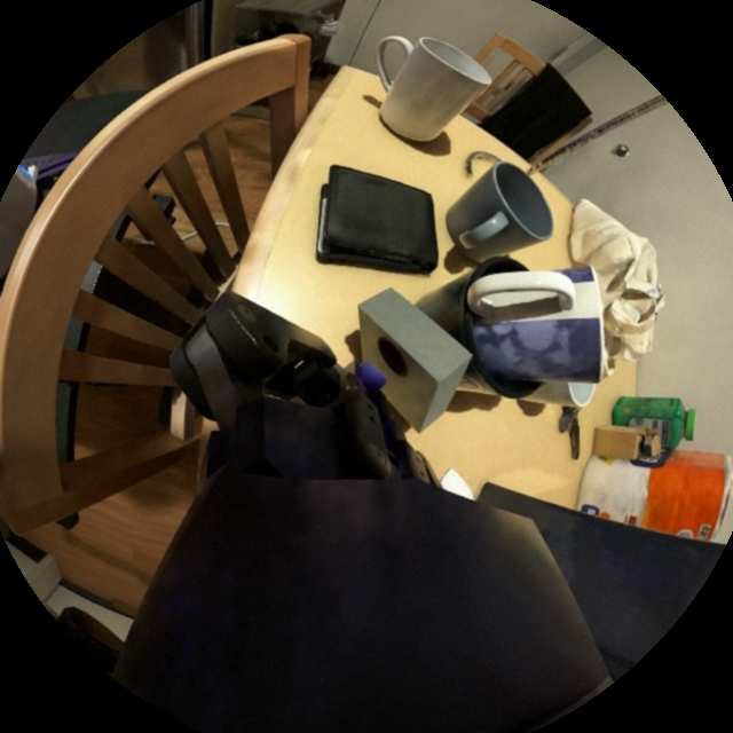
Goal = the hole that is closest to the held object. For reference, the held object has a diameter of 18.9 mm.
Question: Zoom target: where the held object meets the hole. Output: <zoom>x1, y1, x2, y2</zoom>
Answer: <zoom>310, 280, 430, 400</zoom>
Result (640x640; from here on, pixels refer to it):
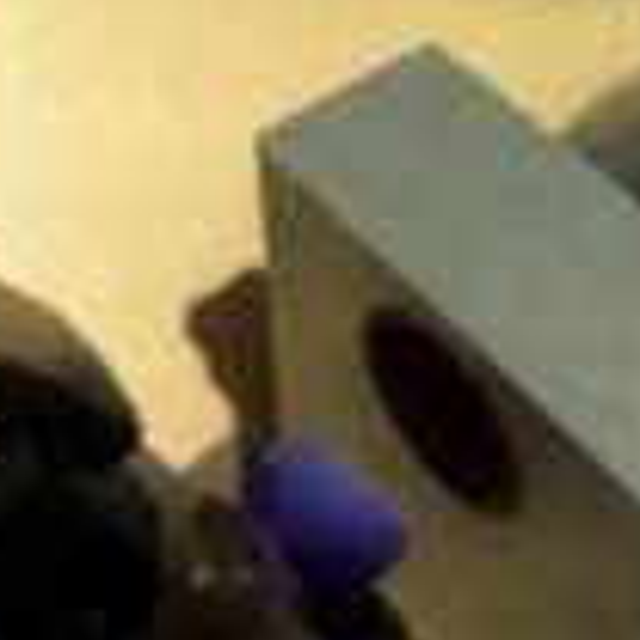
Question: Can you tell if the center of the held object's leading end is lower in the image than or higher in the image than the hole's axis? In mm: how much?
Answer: 2 mm lower
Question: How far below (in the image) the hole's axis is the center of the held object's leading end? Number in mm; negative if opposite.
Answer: +2
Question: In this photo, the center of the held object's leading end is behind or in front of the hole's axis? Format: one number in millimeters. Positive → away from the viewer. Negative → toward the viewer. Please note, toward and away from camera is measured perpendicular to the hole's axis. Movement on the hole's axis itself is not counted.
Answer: +6
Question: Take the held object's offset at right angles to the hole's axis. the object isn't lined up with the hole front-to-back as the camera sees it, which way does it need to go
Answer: forward, toward the camera
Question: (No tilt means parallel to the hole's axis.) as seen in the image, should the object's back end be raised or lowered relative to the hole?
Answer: it should be raised.
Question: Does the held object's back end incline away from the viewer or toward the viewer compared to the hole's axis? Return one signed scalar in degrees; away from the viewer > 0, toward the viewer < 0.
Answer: -4.7
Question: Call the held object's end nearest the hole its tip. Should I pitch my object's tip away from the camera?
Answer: No.
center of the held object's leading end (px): (344, 497)
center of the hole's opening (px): (438, 414)
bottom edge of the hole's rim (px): (499, 504)
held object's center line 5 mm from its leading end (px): (315, 527)
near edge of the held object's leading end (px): (372, 477)
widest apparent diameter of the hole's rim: 218 px
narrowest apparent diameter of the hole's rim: 85 px
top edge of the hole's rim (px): (376, 324)
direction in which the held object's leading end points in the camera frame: [0.65, -0.66, 0.38]
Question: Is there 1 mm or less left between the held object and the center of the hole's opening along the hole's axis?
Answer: no
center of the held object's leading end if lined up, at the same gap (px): (349, 473)
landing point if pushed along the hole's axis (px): (429, 439)
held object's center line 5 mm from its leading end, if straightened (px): (308, 521)
